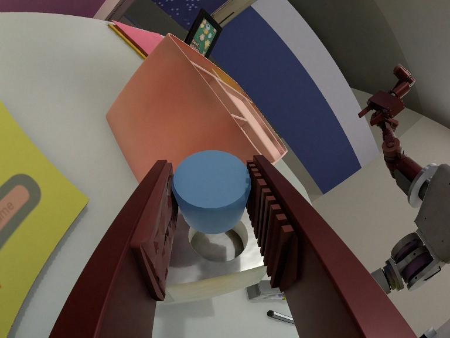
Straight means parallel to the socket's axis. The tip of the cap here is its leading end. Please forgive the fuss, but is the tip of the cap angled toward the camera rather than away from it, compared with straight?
No
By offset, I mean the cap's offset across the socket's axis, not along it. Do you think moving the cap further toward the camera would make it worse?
No
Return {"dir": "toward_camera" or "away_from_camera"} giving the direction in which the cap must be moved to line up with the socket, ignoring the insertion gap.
{"dir": "toward_camera"}
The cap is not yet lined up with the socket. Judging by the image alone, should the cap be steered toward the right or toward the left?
Toward the right
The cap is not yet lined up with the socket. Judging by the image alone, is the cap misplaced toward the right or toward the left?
Toward the left
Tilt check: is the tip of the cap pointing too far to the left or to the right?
right
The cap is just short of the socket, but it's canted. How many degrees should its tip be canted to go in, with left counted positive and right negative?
+3°
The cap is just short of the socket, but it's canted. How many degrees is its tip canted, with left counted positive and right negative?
-3°
